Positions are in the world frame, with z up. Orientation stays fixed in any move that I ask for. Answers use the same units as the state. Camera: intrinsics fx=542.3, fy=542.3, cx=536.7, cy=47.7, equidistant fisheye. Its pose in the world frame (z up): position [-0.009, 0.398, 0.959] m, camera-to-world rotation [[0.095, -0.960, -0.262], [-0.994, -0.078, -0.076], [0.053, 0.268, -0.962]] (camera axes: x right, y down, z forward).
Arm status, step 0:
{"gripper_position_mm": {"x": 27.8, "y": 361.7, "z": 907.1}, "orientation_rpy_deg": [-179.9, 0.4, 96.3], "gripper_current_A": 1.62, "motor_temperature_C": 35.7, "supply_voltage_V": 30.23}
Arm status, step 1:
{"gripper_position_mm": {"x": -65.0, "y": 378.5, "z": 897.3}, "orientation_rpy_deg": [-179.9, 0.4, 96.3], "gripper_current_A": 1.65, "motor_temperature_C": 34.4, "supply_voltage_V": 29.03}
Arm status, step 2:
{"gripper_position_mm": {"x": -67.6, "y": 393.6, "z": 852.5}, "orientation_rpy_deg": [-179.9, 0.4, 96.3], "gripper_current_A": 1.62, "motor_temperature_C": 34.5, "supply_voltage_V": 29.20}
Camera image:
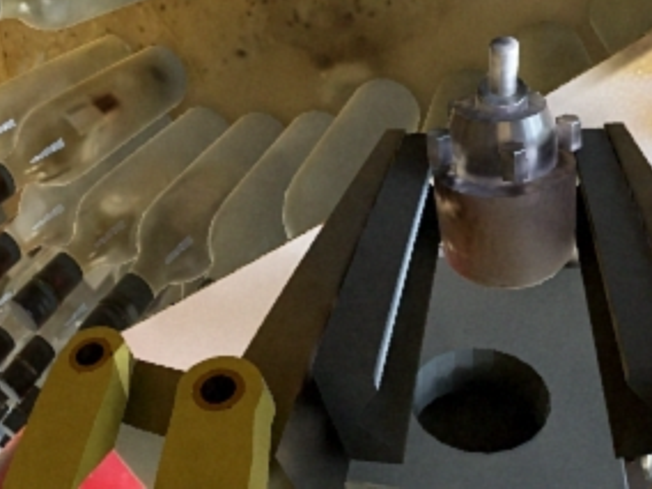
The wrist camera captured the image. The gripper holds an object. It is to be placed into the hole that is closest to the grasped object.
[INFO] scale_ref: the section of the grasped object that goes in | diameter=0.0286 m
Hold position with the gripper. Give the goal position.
{"x": -67.6, "y": 393.6, "z": 852.5}
